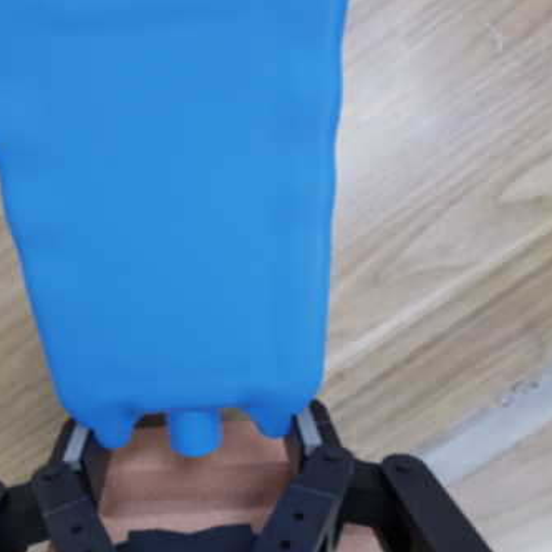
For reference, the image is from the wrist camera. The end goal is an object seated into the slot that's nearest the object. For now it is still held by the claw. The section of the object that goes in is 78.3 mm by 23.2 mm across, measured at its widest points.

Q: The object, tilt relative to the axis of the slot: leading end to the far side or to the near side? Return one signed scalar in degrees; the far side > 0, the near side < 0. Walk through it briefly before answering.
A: If it were straight, the object would be seen about 51° from end-on
It's seen about 52° from end-on
Its rear end leans 52 - 51 = 1° to the far side, so its leading end points to the near side
=> -1

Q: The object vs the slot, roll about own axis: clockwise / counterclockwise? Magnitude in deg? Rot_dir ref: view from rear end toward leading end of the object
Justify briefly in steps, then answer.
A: Across its leading end, its midline runs from x=169, y=442 to x=221, y=439
Matched to the slot, that would run from x=169, y=443 to x=221, y=439
So it's rolled about 2° clockwise
=> 2° clockwise

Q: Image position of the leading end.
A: x=195, y=441

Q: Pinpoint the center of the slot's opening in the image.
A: x=200, y=488

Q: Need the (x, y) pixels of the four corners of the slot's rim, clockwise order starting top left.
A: x=105, y=474, x=293, y=460, x=307, y=504, x=97, y=519

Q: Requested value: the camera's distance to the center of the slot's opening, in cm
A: 19.4 cm

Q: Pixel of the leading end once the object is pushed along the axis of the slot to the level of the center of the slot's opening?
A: x=200, y=491

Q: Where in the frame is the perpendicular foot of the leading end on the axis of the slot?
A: x=196, y=438
